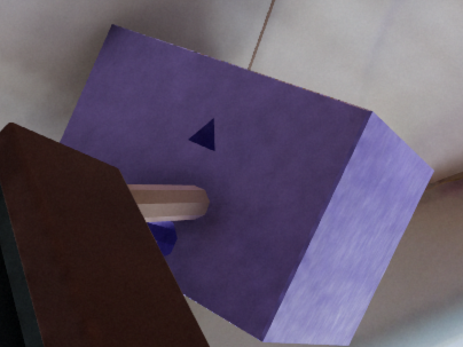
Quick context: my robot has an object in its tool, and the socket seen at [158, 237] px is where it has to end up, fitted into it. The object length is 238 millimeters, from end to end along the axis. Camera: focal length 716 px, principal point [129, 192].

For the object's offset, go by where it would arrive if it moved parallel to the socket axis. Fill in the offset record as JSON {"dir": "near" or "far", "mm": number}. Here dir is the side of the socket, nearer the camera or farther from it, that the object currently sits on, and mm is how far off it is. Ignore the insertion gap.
{"dir": "near", "mm": 7.9}

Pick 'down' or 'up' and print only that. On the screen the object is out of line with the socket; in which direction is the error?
up

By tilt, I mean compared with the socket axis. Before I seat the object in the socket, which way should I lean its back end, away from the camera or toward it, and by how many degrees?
Away from the camera, by 5 degrees.

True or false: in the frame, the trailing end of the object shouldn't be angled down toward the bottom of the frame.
True

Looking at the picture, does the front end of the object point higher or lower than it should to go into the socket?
higher
